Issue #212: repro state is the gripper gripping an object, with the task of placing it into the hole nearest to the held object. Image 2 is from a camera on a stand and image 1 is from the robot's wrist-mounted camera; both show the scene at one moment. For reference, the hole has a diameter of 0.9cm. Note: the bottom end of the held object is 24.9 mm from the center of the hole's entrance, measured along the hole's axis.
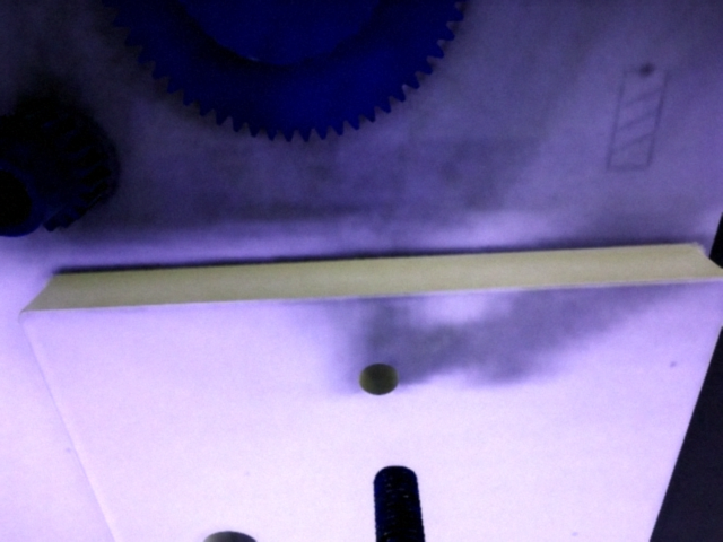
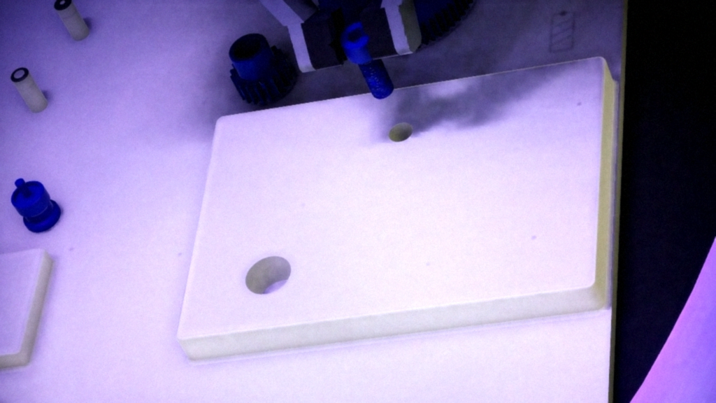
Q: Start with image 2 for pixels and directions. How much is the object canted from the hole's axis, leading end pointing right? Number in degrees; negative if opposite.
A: +1
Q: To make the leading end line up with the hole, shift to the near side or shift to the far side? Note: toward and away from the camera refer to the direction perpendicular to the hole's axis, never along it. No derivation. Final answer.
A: far side
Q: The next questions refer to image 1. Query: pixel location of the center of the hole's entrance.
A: (379, 379)
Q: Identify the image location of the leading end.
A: (395, 478)
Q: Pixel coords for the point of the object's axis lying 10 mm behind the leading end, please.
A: (398, 526)
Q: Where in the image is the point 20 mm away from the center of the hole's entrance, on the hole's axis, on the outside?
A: (383, 448)
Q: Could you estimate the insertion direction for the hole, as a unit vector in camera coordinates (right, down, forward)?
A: [-0.02, -0.48, 0.88]
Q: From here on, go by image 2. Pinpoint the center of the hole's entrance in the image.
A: (400, 132)
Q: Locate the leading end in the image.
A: (383, 90)
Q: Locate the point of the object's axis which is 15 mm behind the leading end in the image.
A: (369, 61)
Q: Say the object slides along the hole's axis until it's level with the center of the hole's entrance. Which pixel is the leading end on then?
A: (404, 137)
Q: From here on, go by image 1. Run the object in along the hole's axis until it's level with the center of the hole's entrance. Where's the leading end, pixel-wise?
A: (387, 389)
